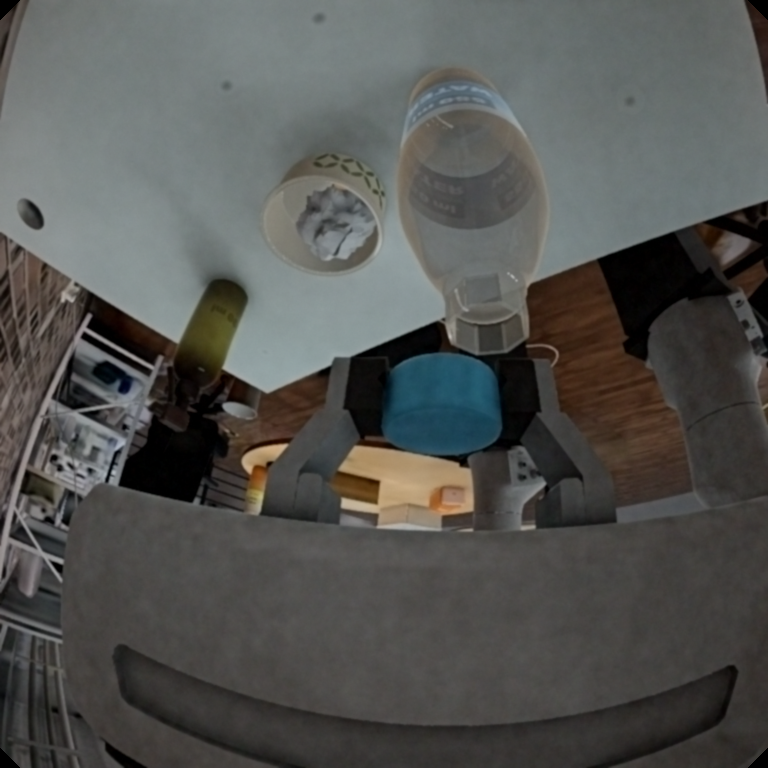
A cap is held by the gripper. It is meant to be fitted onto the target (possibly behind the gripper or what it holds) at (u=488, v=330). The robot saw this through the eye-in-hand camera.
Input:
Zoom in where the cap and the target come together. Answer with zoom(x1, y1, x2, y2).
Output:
zoom(330, 170, 620, 460)
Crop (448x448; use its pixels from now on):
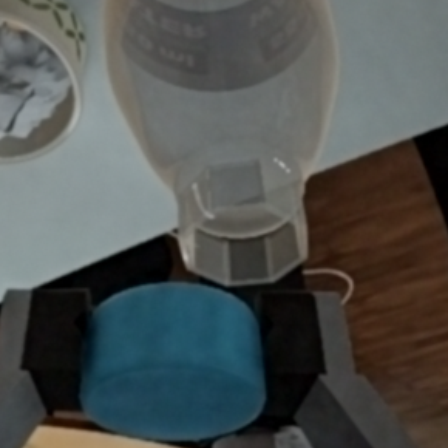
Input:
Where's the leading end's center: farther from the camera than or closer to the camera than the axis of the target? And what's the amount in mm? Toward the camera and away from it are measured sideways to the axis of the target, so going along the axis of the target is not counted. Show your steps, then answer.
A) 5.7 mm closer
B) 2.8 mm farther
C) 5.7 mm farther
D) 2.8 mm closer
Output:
Leading end at [172, 332], target at [244, 248]
Gap along the axis ≈ 16.4 mm
Pushed straight on, it lands at [173, 258]
Its miss has a component of 9.1 px farther from the camera
Scale that way ≈ 3.24 px/mm
Offset = 9.1 / 3.24 = 2.8 mm
Final answer: B
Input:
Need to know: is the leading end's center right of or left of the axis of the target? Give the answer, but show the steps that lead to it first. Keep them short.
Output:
Leading end at [172, 332], target at [244, 248]
Gap along the axis ≈ 16.4 mm
Pushed straight on, it lands at [173, 258]
Its miss has a component of 70.8 px left
Scale that way ≈ 5.22 px/mm
Offset = 70.8 / 5.22 = 13.6 mm
Final answer: left
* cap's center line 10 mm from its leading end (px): [172, 382]
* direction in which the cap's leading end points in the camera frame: [0.08, -0.85, 0.53]
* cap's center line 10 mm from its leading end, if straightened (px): [170, 383]
